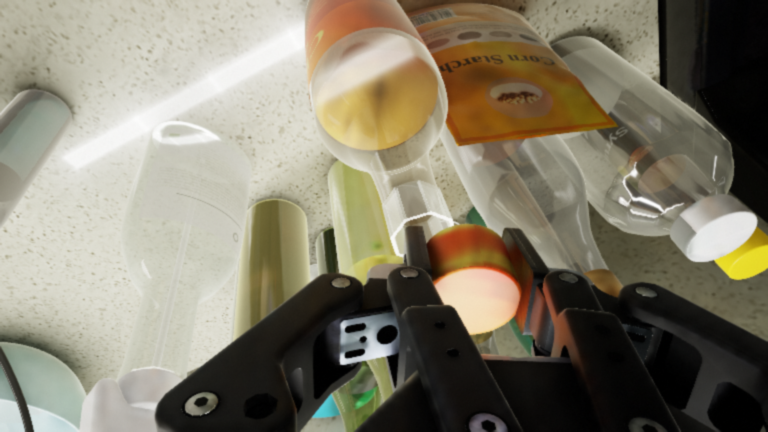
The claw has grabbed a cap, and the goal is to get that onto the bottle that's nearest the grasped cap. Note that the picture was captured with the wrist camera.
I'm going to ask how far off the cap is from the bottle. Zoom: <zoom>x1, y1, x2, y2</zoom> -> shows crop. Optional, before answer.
<zoom>330, 150, 530, 350</zoom>
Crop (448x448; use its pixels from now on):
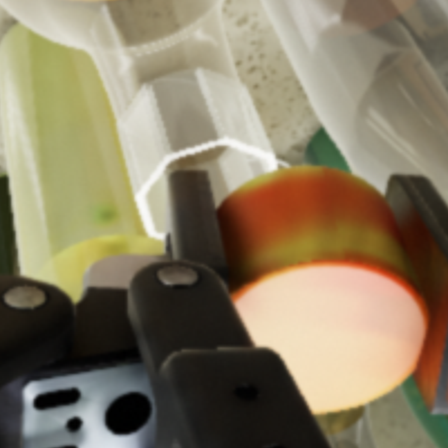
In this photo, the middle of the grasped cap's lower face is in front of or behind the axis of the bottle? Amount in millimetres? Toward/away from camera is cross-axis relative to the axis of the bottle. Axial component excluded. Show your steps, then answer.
Leading end at (299, 239), bottle at (209, 196)
Gap along the axis ≈ 11.4 mm
Pushed straight on, it lands at (279, 190)
Its miss has a component of 18.8 px away from the viewer
Scale that way ≈ 4.09 px/mm
Offset = 18.8 / 4.09 = 4.6 mm
Final answer: Behind, 4.6 mm
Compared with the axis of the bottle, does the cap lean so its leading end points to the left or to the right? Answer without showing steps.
Right
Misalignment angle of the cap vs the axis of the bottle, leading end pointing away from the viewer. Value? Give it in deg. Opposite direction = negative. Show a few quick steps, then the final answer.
If it were straight, the cap would be seen about 50° from end-on
It's seen about 41° from end-on
Its back end leans 50 - 41 = 9° toward the viewer, so its leading end points away from the viewer
Final answer: 9
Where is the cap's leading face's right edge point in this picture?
(394, 214)
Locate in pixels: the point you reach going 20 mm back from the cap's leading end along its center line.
(316, 329)
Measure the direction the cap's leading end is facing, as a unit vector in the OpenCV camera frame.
[0.02, -0.58, 0.82]
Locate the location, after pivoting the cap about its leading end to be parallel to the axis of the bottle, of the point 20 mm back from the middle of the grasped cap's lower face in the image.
(340, 338)
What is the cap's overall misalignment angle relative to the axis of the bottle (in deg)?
12°
